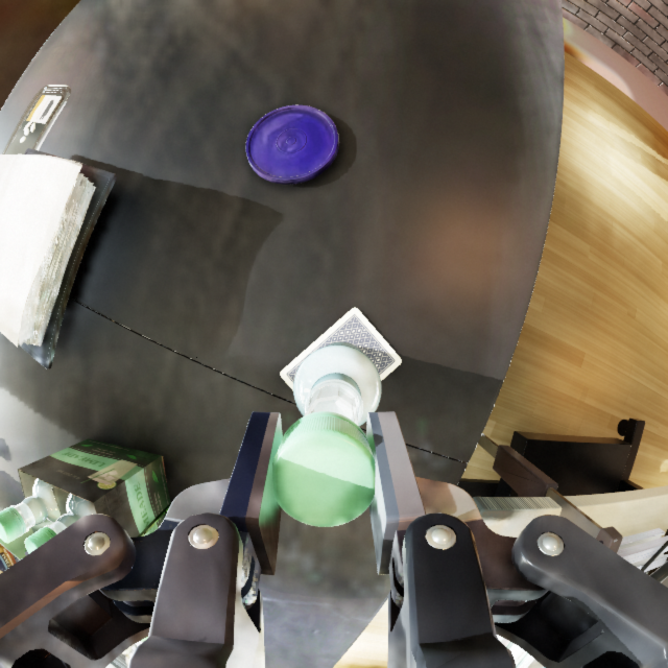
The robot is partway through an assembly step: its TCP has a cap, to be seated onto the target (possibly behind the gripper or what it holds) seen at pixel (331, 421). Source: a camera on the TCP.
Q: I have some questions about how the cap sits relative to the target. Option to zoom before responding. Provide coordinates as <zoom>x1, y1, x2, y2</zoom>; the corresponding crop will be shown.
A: <zoom>260, 380, 400, 520</zoom>
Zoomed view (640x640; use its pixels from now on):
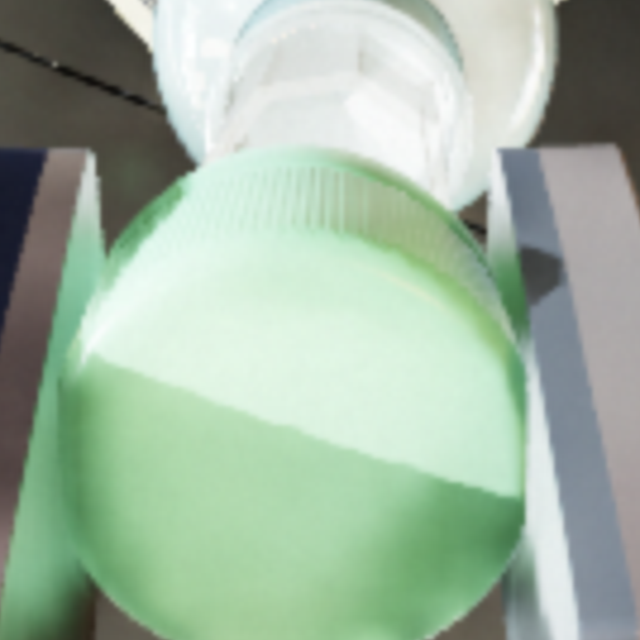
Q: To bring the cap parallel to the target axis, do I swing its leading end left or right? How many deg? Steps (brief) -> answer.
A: Leading end at (297, 332)
20 mm back along its center line: (294, 454)
If it were straight, that would be at (270, 470)
The difference has a component of 20.5 px right
At about 19.79 px/mm, that's 20.5 / 19.79 = 1.0 mm
Its tail end leans asin(1.0 / 20) = 3° that way, so its leading end points left
Final answer: right, 3°
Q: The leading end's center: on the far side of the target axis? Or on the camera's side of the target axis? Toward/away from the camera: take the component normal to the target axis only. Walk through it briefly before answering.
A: Leading end at (297, 332), target at (327, 192)
Gap along the axis ≈ 27.5 mm
Pushed straight on, it lands at (320, 209)
Its miss has a component of 18.4 px away from the camera
Scale that way ≈ 11.78 px/mm
Offset = 18.4 / 11.78 = 1.6 mm
Final answer: far side
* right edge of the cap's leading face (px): (489, 361)
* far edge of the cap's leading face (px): (265, 504)
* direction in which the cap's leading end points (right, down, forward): [-0.02, 0.04, 1.00]
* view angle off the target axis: 16°
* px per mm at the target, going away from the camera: 11.8
